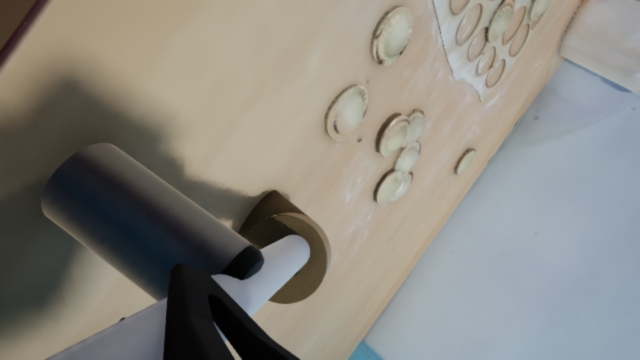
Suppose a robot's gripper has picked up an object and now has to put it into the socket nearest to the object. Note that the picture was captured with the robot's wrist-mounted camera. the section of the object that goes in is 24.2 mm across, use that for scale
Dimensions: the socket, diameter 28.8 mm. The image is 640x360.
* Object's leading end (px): [293, 251]
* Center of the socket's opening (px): [283, 259]
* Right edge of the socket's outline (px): [302, 260]
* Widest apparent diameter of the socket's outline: 40 px
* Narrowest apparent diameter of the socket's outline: 38 px
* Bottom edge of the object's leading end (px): [293, 268]
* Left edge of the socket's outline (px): [264, 259]
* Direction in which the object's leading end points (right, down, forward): [0.15, 0.01, 0.99]
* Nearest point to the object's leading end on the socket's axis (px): [282, 260]
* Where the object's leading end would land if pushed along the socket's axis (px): [294, 250]

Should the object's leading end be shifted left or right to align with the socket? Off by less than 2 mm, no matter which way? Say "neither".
Left

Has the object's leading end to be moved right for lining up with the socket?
No

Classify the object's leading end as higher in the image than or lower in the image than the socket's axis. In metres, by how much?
Higher, 0.0067 m

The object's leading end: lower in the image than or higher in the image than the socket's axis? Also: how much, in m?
Higher, 0.0067 m

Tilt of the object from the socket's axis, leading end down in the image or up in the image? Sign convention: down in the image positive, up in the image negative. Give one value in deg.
1
